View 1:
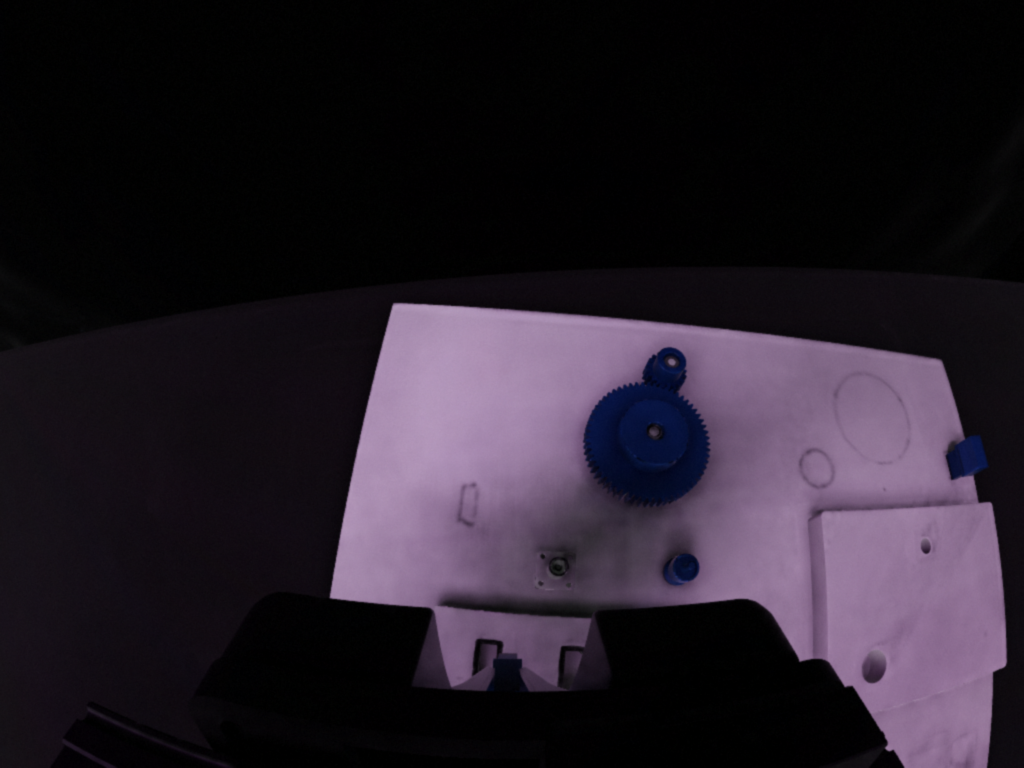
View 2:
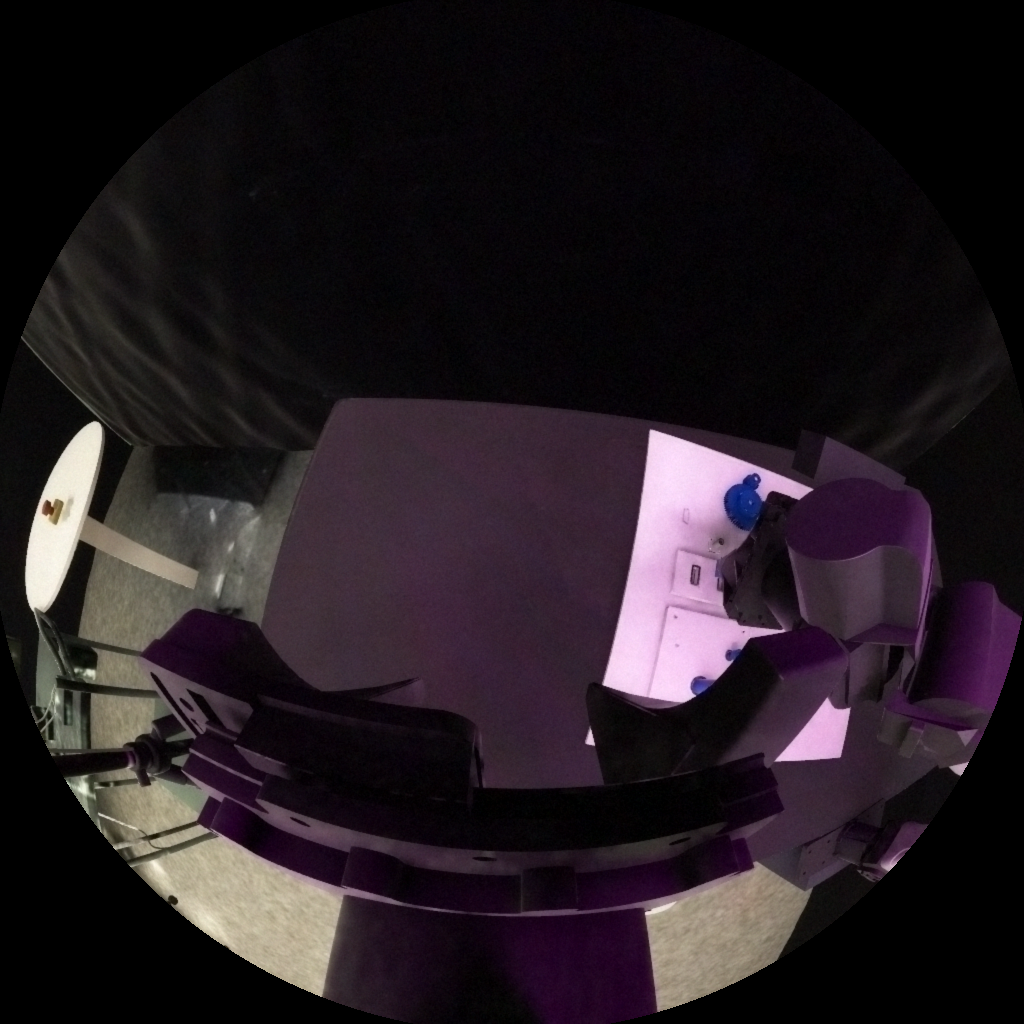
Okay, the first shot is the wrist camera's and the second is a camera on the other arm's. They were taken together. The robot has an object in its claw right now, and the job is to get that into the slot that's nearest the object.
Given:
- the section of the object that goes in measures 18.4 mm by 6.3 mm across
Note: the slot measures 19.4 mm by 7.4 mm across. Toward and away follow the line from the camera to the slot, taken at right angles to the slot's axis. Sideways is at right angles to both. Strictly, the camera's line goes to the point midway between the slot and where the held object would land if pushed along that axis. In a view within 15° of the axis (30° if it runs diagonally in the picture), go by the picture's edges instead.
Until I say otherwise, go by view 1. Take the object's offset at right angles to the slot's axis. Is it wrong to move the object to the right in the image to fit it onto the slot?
Yes

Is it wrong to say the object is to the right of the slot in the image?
No

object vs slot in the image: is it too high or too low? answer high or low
low

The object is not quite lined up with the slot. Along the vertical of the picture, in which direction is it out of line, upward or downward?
Downward

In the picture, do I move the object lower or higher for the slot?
Move it higher in the picture.

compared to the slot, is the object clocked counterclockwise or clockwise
counterclockwise

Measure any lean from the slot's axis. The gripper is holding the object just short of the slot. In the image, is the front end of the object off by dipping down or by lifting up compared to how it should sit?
up

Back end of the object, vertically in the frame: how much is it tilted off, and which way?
13°, down

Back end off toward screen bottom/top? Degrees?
Toward screen bottom, 13°
